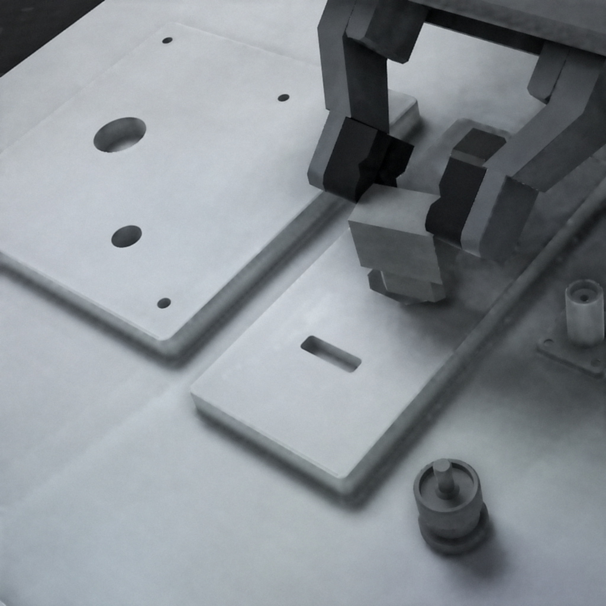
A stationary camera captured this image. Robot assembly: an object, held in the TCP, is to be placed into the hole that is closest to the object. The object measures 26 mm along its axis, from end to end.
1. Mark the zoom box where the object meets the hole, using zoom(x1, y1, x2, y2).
zoom(260, 170, 500, 410)
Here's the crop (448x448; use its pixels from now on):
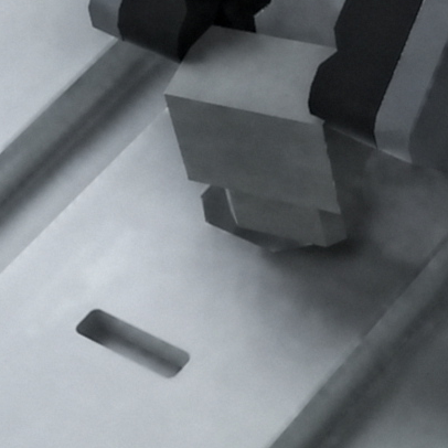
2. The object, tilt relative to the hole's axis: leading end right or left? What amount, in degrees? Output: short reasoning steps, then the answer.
Leading end at [294, 213]
20 mm back along its center line: [269, 108]
If it were straight, that would be at [272, 101]
The difference has a component of 3.7 px left
At about 8.17 px/mm, that's 3.7 / 8.17 = 0.5 mm
Its upper end leans asin(0.5 / 20) = 1° that way, so its leading end points right
Answer: 1 degree right
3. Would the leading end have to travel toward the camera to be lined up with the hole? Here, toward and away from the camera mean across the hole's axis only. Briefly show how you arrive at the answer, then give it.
Leading end at [294, 213], hole at [261, 211]
Gap along the axis ≈ 4.4 mm
Pushed straight in, it lands at [298, 236]
Its miss has a component of 31.8 px toward the camera
Scale that way ≈ 5.38 px/mm
Offset = 31.8 / 5.38 = 5.9 mm
Answer: No
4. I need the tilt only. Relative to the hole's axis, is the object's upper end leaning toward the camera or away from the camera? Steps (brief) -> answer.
If it were straight, the object would be seen about 45° from end-on
It's seen about 41° from end-on
Its upper end leans 45 - 41 = 4° toward the camera, so its leading end points away from the camera
Answer: Toward
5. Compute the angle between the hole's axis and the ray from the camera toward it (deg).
45
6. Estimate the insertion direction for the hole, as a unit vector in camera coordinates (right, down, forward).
[0.21, 0.68, 0.70]
